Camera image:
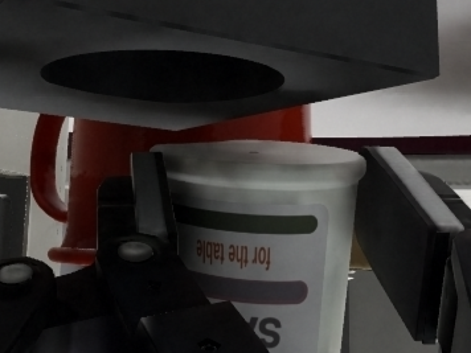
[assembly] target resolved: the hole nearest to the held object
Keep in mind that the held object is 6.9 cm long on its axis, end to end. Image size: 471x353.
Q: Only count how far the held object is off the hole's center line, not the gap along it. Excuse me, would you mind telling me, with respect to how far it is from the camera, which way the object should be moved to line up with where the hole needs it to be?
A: Nearer the camera
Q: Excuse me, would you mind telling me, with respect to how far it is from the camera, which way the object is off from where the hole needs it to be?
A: Too far from the camera
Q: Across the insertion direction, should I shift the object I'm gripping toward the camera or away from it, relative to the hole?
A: I should shift it toward the camera.
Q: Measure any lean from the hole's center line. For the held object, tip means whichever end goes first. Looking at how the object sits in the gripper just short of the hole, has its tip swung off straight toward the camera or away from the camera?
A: Its tip has swung 15° toward the camera.
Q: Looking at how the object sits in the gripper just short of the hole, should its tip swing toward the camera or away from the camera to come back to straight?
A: Its tip should swing 15° away from the camera.
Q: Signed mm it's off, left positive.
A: -18.8 mm
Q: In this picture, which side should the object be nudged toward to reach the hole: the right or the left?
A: It should be nudged toward the left.
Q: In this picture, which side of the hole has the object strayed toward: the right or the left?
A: It has strayed toward the right.
